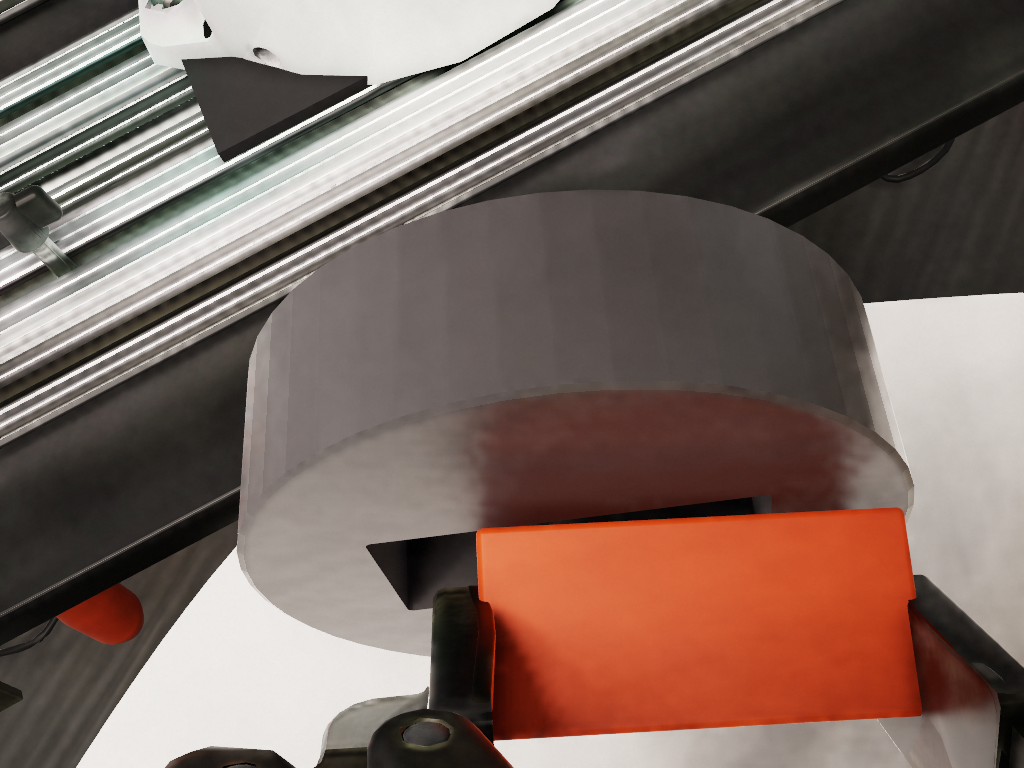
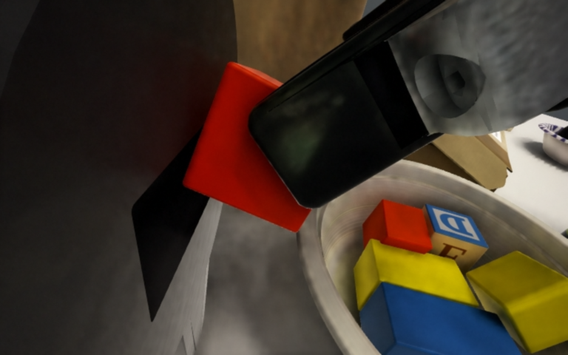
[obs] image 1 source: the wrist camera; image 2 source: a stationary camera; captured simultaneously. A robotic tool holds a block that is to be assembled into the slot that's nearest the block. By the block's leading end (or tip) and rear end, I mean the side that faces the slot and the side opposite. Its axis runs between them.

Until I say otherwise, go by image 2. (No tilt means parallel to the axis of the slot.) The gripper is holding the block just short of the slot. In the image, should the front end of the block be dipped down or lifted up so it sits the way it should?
down

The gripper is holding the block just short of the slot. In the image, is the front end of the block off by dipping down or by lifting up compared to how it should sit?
up
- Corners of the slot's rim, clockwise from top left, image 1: (364,545), (772,494), (765,569), (408,611)

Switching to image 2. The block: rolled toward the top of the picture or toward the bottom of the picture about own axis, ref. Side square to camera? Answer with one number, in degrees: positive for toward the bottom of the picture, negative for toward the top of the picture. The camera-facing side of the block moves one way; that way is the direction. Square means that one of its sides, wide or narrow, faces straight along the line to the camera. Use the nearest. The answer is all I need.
+11

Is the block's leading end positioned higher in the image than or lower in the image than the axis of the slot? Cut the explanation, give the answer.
Higher
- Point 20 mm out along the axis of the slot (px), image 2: (271,190)
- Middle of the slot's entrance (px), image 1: (575,557)
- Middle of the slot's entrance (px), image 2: (200,178)

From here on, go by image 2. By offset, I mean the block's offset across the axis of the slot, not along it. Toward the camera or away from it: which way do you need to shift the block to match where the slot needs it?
Toward

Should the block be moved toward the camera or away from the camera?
toward the camera
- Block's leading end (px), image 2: (231,110)
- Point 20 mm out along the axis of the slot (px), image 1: (587,679)

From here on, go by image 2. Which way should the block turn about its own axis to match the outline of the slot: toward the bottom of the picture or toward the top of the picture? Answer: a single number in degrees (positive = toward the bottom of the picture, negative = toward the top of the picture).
+9
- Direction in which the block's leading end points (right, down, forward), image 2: [-0.89, -0.41, -0.18]
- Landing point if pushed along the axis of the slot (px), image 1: (672,505)
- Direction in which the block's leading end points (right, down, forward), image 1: [-0.05, -0.96, 0.27]
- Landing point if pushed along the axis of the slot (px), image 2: (217,107)
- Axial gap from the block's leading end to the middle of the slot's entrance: 4.1 mm

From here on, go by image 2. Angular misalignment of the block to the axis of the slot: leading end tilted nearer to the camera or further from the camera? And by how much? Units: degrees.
Nearer, 4°

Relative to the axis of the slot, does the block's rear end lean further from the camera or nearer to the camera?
Further
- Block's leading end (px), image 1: (675,530)
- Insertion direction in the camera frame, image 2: [-0.98, -0.17, -0.09]

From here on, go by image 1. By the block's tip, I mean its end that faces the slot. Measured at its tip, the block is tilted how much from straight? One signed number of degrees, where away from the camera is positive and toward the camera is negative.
-16°

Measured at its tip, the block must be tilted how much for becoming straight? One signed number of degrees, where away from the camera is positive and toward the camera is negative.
+16°

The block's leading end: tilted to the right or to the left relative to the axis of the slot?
Right
